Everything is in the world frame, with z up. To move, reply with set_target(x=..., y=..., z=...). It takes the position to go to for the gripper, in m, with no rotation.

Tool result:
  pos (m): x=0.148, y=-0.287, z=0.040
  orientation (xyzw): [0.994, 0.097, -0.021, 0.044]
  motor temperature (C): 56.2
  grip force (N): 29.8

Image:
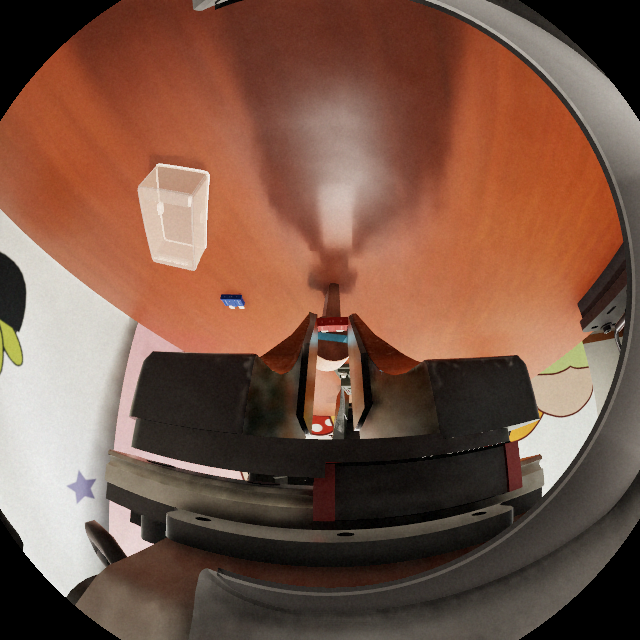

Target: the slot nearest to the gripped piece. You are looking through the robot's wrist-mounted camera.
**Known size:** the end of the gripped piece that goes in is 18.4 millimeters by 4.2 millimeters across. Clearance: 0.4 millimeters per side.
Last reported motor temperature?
56.2 C
